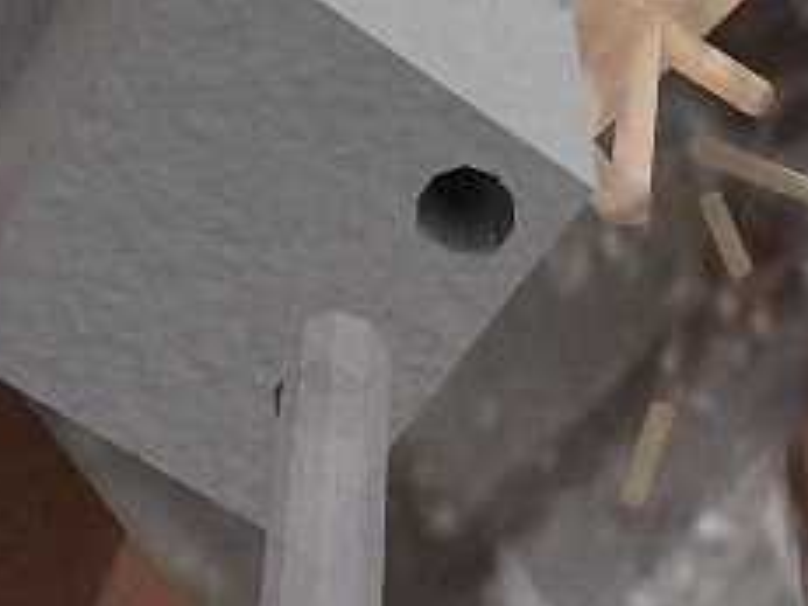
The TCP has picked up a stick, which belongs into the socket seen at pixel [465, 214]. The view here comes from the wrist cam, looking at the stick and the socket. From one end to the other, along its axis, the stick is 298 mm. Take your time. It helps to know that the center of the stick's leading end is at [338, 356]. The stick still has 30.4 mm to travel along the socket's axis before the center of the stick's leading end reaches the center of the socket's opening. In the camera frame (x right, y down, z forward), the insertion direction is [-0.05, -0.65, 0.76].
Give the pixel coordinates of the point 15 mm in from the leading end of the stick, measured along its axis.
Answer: [330, 476]

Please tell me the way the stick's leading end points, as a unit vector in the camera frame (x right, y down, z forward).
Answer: [-0.04, -0.65, 0.76]

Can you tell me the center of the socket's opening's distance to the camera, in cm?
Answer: 19.5 cm

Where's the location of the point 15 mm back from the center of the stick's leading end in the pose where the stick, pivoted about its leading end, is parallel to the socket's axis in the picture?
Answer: [334, 475]

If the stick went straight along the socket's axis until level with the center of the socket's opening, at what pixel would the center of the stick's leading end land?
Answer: [345, 160]

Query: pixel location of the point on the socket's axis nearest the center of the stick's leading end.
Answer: [475, 413]

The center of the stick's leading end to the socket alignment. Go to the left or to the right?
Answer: Right

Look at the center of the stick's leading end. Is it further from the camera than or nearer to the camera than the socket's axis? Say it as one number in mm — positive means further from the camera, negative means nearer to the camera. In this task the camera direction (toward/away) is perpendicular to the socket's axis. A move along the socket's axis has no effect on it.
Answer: -4.4

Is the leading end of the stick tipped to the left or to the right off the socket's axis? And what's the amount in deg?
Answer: 1° right

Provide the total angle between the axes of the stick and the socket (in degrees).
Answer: 1
